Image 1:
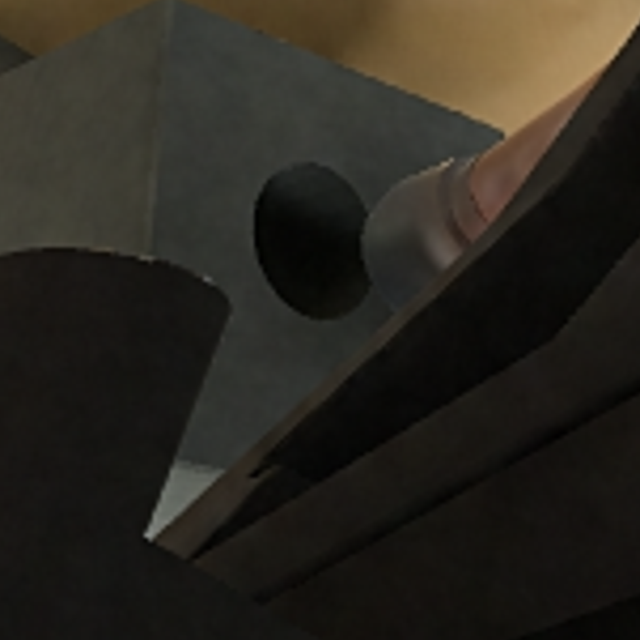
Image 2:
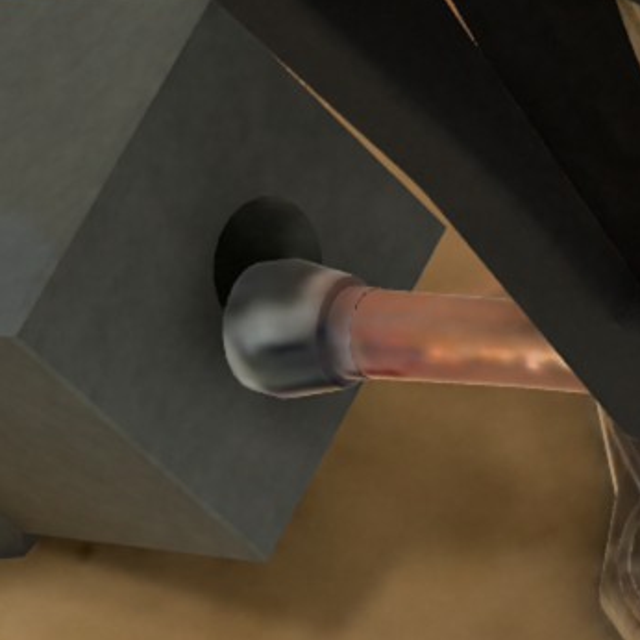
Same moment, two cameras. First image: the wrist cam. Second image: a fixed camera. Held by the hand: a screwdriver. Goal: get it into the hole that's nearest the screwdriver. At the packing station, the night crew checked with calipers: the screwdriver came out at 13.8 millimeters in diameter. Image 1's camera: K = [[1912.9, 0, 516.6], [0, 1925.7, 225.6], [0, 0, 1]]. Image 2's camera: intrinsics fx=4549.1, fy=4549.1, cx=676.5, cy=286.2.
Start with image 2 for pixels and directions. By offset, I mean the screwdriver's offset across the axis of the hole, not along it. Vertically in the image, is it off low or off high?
Low
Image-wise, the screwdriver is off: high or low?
Low
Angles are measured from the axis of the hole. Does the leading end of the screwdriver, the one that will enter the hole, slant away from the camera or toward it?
toward
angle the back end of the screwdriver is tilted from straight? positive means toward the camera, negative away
-14°
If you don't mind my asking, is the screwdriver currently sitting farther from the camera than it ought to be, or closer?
closer
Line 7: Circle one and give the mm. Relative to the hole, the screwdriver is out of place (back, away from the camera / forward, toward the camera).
Forward, toward the camera, 5.7 mm
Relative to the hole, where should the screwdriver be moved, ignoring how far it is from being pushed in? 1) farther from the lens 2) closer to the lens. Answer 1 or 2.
1
